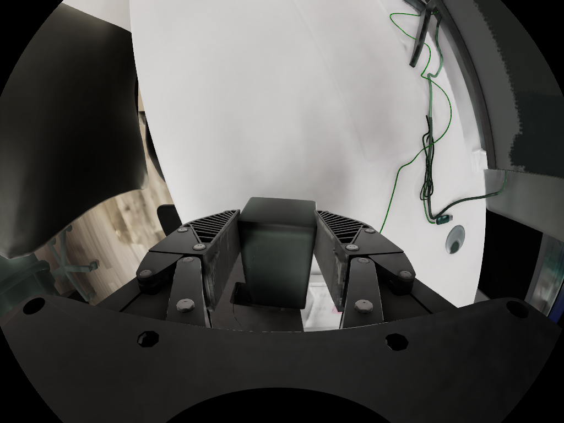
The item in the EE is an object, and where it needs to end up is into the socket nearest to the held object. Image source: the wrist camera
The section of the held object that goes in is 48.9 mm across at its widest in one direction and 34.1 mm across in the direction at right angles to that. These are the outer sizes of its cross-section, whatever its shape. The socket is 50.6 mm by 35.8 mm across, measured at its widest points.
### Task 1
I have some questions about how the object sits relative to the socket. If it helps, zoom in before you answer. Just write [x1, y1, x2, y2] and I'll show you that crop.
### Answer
[130, 150, 340, 360]
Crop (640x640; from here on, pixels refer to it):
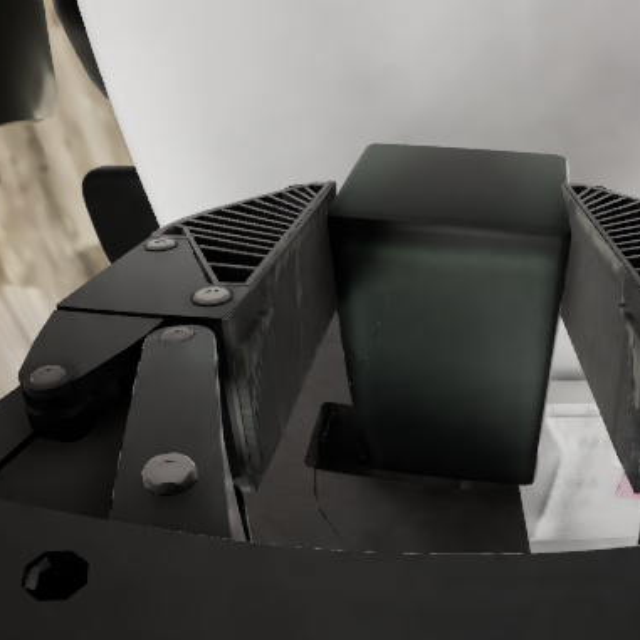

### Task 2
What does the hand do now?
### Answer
Swing the object's rear end 8° to the right and 18° further from the camera, pivoting on its leading end. Turn it 7° anticlockwise, as seen from its rear end. Shift the object 17.8 mm to the left and 2.5 mm further from the camera. Then guide it straight in.

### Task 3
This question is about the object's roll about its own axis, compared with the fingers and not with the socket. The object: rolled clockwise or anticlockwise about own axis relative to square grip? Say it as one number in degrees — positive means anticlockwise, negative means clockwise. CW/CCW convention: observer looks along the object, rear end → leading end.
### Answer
-8

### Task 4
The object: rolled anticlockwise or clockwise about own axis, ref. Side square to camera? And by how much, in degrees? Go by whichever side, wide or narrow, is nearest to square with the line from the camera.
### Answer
Clockwise, 7°

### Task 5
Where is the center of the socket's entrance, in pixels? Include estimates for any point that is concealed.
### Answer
(394, 444)

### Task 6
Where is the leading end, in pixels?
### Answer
(456, 435)

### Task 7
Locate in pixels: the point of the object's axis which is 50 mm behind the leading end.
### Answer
(456, 313)

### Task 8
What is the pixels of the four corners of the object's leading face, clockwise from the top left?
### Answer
(389, 386), (537, 400), (533, 488), (366, 470)

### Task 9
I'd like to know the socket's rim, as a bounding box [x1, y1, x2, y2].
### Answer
[302, 400, 478, 491]

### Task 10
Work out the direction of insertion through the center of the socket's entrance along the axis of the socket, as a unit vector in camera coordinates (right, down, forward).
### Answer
[-0.17, 0.96, 0.23]

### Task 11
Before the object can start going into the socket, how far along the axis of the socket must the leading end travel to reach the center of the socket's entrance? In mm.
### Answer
9.4 mm

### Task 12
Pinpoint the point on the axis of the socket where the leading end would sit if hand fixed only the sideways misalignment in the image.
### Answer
(398, 420)

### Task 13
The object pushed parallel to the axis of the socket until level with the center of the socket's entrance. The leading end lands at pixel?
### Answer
(451, 459)
